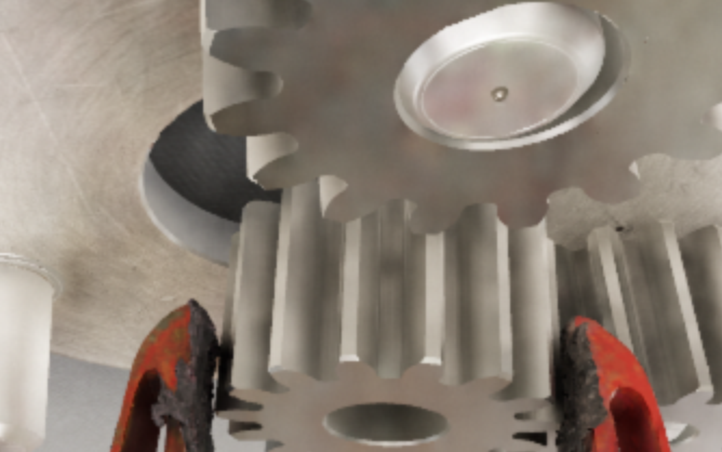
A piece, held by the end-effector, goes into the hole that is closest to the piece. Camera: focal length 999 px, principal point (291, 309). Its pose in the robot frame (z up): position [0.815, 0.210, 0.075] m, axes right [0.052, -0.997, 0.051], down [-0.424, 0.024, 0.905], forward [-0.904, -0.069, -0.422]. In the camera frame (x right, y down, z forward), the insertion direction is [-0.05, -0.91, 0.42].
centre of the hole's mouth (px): (343, 188)
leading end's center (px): (390, 247)
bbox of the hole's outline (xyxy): [142, 61, 545, 278]
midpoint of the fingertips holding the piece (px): (387, 335)
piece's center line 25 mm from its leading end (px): (386, 424)
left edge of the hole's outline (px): (147, 209)
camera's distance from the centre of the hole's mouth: 12.9 cm
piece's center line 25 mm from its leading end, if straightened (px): (408, 425)
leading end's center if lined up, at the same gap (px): (345, 216)
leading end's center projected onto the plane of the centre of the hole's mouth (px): (387, 221)
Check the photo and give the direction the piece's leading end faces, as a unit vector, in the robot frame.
[-0.01, -0.11, -0.99]
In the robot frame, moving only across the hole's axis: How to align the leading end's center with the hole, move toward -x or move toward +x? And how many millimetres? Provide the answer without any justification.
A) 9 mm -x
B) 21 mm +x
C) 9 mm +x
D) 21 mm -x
C
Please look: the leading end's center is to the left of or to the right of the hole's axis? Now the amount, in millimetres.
right, 5 mm
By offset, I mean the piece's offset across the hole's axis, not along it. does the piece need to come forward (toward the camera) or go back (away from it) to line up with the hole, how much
forward, 10 mm
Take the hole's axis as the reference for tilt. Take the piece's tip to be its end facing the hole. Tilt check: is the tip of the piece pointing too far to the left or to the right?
right
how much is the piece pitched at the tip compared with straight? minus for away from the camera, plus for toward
-2°
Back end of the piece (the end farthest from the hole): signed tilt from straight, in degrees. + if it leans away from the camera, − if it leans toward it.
-2°
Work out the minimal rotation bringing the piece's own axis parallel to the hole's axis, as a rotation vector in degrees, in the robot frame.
[6, 0, 0]
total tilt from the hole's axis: 6 deg
